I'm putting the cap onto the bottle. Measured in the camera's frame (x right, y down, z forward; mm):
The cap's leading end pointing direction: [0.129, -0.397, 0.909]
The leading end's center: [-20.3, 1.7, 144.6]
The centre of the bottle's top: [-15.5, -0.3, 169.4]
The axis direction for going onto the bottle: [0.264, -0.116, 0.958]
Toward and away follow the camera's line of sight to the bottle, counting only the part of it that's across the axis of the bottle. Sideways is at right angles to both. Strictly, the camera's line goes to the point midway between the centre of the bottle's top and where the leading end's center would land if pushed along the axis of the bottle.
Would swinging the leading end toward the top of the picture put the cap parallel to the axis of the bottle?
no
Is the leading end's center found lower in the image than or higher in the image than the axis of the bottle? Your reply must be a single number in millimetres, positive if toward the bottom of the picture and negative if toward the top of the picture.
0
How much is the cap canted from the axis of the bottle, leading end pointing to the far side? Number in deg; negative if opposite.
1.8
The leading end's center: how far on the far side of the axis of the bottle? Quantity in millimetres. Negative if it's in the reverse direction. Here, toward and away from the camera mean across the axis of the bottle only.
-2
